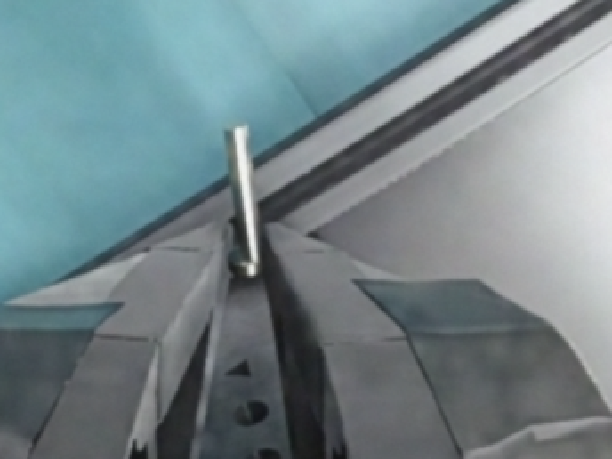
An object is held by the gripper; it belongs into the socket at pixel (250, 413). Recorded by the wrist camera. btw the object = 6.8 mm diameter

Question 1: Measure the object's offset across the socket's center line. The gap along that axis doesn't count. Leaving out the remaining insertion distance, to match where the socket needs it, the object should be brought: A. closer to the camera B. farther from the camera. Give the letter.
A

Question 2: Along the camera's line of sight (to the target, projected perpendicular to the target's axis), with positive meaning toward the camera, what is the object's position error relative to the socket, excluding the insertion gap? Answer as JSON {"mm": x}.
{"mm": -2.4}

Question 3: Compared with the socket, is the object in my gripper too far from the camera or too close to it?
It's too far from the camera.

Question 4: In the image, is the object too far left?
No

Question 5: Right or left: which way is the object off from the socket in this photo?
It's off to the right.

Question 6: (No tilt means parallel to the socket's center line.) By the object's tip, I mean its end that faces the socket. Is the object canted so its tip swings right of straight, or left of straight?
Left

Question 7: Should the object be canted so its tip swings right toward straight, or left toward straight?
Right
